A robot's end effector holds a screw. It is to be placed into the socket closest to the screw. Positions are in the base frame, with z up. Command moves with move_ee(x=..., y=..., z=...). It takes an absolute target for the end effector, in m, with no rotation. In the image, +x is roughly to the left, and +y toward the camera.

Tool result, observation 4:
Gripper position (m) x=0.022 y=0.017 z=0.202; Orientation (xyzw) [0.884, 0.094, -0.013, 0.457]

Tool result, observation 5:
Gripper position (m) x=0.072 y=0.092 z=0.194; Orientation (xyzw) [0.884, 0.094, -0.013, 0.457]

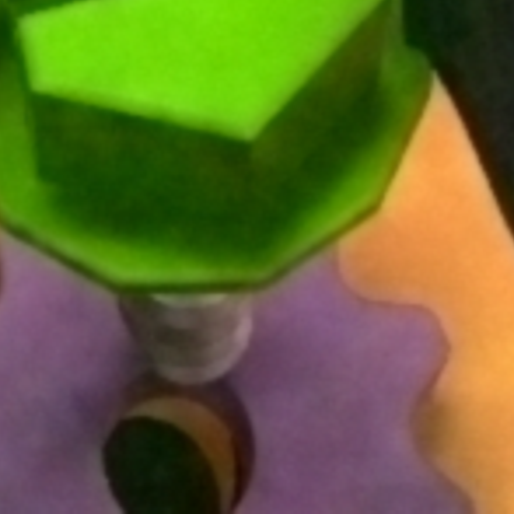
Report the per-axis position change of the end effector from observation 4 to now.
x=0.050 y=0.075 z=-0.008

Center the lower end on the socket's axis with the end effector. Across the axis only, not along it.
move_ee(x=0.071, y=0.100, z=0.194)

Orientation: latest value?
[0.884, 0.094, -0.013, 0.457]
